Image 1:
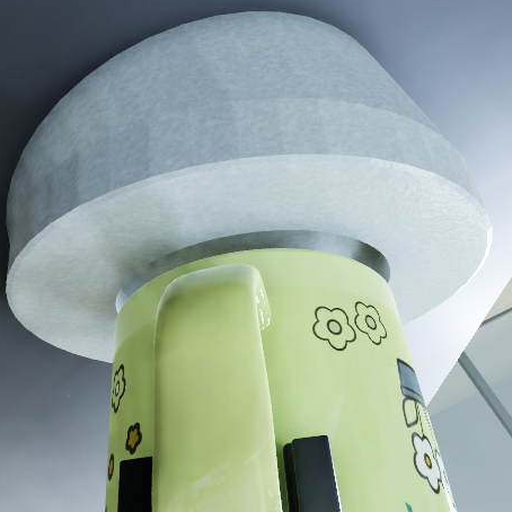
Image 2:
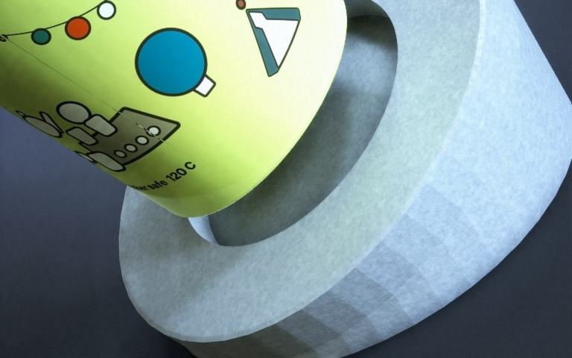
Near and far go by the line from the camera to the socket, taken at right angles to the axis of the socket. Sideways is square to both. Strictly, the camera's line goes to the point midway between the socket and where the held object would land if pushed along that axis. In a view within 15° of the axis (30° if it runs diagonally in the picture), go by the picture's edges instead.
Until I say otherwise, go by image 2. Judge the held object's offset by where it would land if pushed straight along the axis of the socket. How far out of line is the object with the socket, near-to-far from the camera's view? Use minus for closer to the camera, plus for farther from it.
+5.8 mm
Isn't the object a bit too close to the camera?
No
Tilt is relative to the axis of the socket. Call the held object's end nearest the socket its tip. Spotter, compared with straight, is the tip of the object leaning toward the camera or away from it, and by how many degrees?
Toward the camera, 5°
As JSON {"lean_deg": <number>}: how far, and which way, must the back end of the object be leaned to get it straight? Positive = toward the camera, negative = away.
{"lean_deg": 5}
